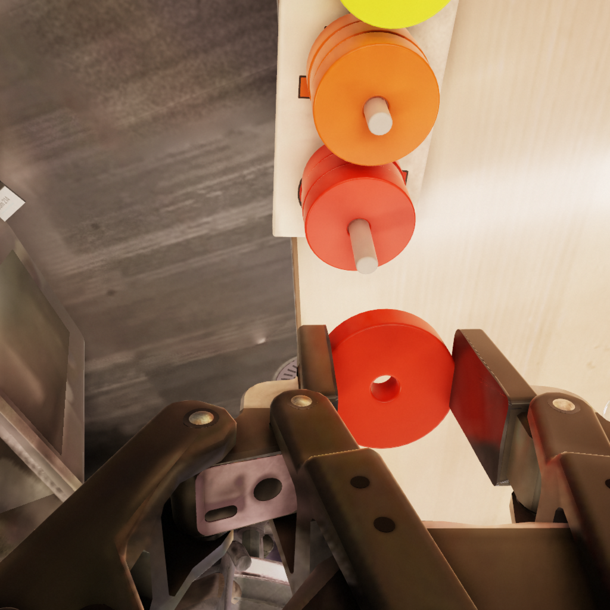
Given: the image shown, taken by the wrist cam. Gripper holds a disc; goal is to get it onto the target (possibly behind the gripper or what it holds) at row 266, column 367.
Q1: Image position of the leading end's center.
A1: [380, 370]
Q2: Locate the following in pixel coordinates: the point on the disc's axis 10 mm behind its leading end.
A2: [387, 388]
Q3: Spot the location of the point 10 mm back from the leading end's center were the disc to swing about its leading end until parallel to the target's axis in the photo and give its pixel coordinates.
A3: [386, 398]
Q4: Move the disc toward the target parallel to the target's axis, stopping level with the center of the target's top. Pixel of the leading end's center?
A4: [364, 290]
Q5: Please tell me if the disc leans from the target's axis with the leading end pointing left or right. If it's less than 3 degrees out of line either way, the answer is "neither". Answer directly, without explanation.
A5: Left
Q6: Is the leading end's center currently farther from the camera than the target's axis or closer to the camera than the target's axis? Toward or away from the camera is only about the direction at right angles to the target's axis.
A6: Farther
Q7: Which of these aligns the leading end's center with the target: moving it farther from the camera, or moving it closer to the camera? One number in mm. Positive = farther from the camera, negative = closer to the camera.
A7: -9.0
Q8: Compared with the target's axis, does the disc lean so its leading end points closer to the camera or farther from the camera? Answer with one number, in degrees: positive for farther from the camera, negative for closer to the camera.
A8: 18.1
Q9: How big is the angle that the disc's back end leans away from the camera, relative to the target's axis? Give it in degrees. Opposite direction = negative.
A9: -18.1
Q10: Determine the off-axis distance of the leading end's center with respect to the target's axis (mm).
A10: 9.3
